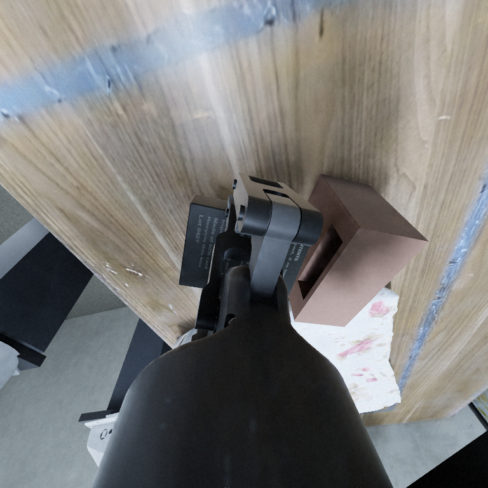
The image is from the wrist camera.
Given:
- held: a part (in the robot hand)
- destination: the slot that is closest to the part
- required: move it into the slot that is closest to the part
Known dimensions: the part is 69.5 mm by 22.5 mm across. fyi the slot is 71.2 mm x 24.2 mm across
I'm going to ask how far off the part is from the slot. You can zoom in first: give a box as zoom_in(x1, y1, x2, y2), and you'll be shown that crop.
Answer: zoom_in(120, 120, 410, 410)
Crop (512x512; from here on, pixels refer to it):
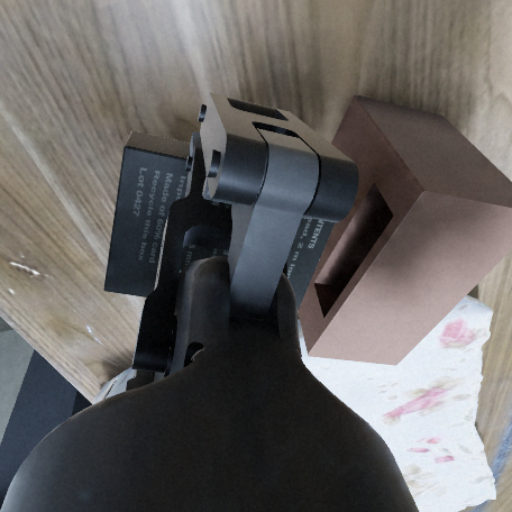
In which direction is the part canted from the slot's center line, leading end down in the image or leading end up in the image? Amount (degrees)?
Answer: 1 degree down
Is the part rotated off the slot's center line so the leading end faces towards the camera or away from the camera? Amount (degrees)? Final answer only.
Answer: 1 degree towards
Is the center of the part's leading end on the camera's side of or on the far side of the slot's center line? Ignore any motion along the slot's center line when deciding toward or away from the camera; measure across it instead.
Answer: camera's side
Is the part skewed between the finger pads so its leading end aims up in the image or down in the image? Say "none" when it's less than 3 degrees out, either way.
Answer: none
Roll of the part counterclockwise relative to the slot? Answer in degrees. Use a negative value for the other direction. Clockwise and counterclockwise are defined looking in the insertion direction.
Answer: +12
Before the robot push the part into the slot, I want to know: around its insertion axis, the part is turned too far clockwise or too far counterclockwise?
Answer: Too far counterclockwise
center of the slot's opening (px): (347, 254)
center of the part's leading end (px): (312, 249)
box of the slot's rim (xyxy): [313, 182, 393, 318]
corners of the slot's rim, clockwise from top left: (374, 182), (393, 215), (323, 318), (313, 282)
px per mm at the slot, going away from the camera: 1.0
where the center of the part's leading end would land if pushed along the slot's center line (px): (349, 255)
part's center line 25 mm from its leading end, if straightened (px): (262, 241)
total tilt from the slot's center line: 2 degrees
